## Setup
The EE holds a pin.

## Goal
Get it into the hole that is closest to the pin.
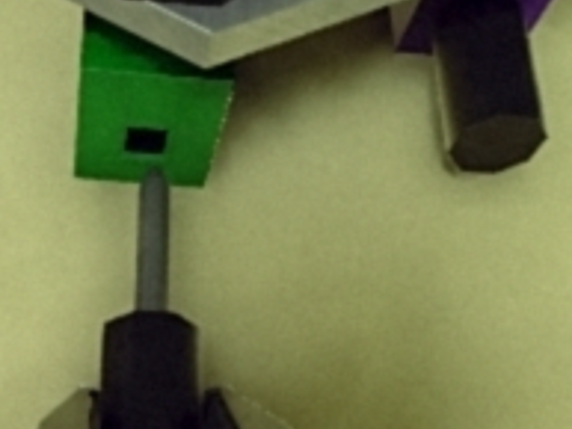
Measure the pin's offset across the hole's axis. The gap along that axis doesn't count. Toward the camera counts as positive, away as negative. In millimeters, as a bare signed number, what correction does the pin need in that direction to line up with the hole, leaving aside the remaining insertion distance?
2.5

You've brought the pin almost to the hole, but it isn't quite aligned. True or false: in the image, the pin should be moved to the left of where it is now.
True
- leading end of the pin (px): [154, 168]
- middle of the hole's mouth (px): [145, 143]
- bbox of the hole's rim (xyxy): [124, 128, 167, 158]
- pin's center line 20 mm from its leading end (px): [152, 277]
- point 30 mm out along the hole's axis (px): [138, 312]
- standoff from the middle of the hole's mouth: 2.7 mm
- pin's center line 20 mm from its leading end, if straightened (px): [150, 277]
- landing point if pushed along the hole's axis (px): [155, 154]
